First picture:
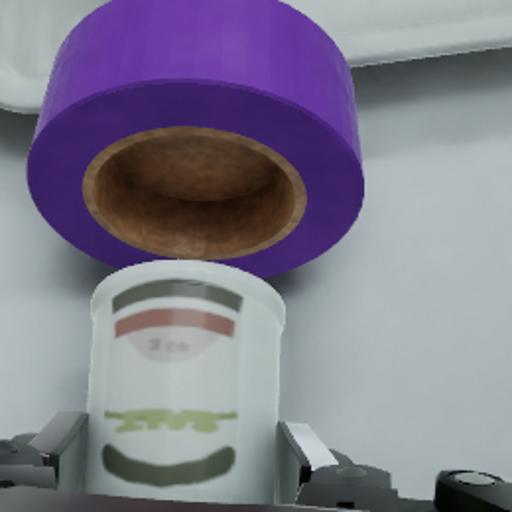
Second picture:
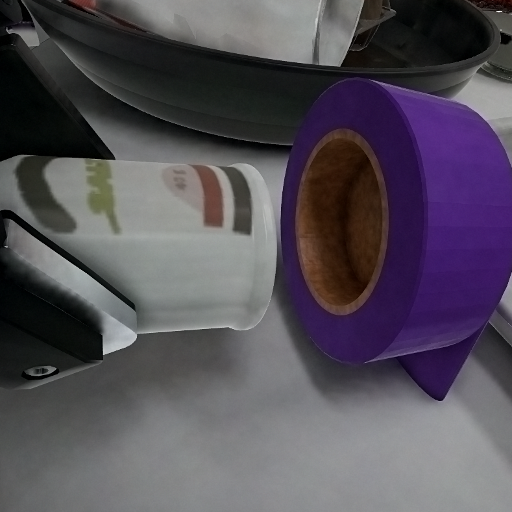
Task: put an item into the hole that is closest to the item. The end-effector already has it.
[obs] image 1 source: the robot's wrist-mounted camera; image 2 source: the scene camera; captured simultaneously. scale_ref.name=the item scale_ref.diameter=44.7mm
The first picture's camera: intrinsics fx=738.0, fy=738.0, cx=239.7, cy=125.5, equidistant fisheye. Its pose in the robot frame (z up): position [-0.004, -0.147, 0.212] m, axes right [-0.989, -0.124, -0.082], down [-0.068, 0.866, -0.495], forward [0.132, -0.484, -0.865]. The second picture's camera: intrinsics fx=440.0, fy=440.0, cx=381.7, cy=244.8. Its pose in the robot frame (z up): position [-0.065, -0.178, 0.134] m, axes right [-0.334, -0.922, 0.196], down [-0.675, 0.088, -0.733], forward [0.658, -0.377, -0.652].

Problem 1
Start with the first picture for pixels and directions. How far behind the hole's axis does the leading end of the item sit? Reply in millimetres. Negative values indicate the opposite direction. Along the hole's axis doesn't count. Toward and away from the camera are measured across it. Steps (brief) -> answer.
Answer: The first picture: leading end at (188, 309), hole at (193, 201)
The second picture: leading end at (245, 246), hole at (334, 222)
Let g be the gap along the axis, d the offset away from the first picture's camera, and s the offset to the right in the first picture
s ≈ 0.4 mm
In the first picture it looks 24.9 mm out along the axis: 0.81 g + 0.59 d = 24.9
In the second picture it looks 7.1 mm across the axis (down is positive): 0.67 d + 0.74 s = 7.1
Solving: g = 23.3 mm, d = 10.2 mm
Answer: 10.2
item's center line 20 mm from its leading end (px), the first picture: (183, 388)
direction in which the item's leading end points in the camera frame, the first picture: [0.01, -0.73, 0.68]
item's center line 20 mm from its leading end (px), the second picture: (165, 247)
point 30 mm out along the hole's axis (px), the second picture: (229, 220)
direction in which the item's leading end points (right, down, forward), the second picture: [0.80, -0.01, 0.60]
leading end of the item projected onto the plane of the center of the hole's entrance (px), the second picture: (322, 245)
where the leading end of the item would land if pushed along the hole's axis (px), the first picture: (193, 225)

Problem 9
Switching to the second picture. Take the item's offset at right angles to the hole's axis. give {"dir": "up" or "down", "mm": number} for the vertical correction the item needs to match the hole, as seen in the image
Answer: {"dir": "up", "mm": 6.8}

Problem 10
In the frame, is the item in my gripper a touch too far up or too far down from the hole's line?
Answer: down
